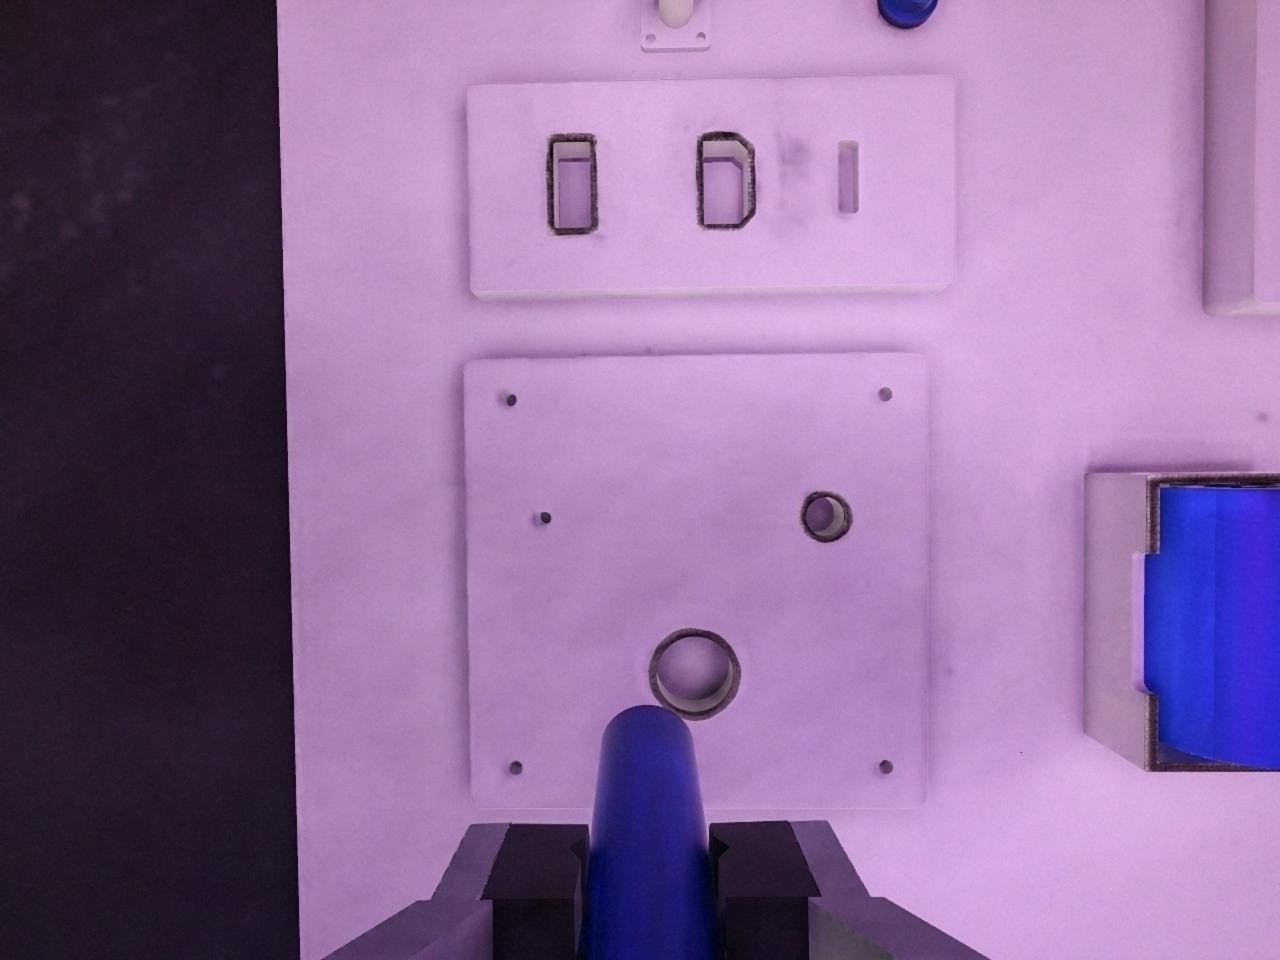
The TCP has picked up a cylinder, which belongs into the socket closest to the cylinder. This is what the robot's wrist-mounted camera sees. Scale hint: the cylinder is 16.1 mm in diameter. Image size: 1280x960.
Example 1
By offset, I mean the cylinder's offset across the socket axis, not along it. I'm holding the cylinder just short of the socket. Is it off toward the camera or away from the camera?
It's off toward the camera.
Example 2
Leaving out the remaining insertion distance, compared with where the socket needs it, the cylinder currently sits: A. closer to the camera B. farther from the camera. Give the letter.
A
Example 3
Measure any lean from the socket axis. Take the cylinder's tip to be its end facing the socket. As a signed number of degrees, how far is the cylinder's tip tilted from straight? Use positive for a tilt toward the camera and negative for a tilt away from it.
+7°
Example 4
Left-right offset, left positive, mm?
10.9 mm
